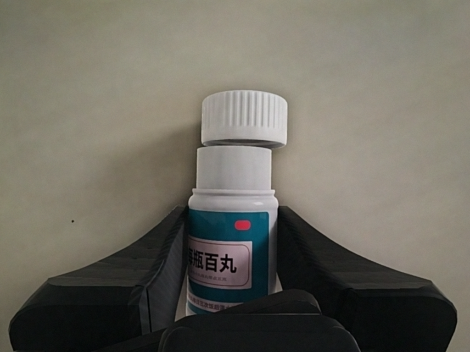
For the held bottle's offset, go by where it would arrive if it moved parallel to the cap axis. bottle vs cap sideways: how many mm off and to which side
4 mm, left

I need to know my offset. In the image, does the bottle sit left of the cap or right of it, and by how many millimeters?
Left of it, 4 mm
